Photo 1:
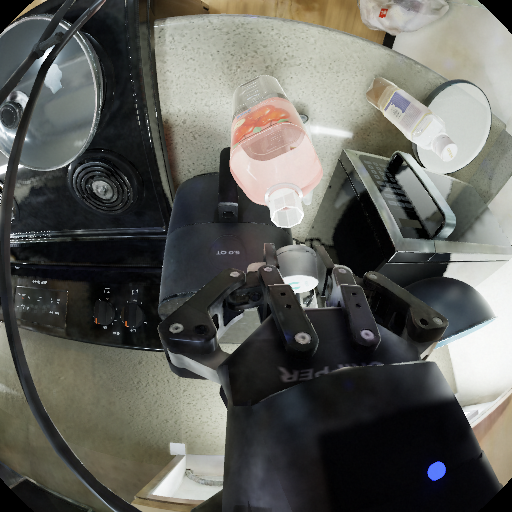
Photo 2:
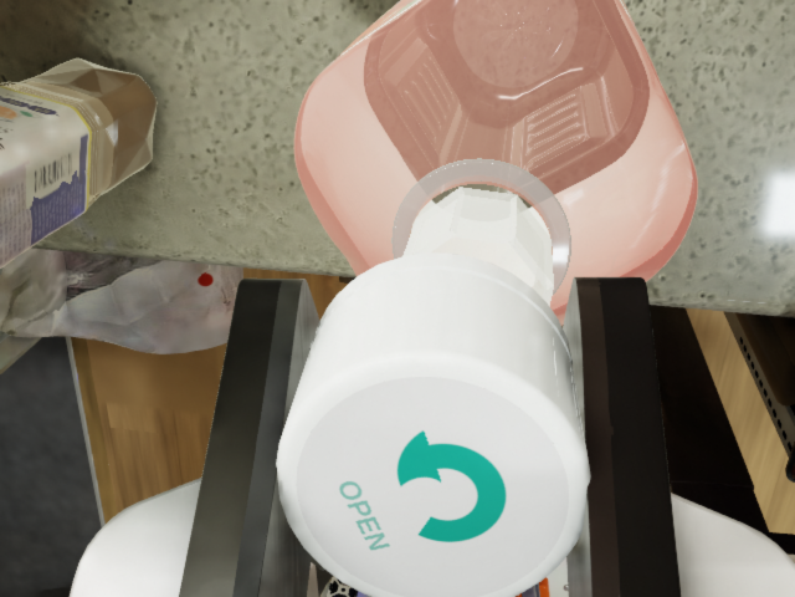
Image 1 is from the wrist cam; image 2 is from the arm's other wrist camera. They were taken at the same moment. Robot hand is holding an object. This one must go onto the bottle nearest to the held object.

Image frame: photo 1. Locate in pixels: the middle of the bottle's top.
(287, 217)
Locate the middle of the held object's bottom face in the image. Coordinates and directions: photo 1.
(294, 256)
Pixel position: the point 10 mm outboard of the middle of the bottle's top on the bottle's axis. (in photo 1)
(289, 227)
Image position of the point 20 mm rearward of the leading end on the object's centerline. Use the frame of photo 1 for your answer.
(296, 281)
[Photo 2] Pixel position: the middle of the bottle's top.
(472, 303)
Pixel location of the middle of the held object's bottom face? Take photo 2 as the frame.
(440, 373)
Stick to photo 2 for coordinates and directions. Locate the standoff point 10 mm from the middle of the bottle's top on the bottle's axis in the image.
(467, 333)
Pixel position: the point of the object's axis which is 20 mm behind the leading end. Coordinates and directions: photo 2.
(431, 477)
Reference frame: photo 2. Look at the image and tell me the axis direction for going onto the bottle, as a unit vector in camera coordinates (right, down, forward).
[0.16, -0.45, 0.88]
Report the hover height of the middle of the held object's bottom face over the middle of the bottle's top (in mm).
32.2 mm
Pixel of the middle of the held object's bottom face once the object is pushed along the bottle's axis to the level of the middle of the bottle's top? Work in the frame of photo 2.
(462, 264)
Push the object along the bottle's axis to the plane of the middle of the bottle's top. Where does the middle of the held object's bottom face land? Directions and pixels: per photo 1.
(288, 223)
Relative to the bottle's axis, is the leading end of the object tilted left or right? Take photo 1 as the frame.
right
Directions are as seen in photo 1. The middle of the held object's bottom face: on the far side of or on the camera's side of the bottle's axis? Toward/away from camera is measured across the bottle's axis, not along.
far side
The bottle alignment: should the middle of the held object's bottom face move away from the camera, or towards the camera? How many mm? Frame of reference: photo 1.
towards, 7.0 mm
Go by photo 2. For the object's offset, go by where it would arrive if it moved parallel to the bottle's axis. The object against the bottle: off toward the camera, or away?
toward the camera
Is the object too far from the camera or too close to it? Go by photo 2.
Too close to the camera, by 6.4 mm.
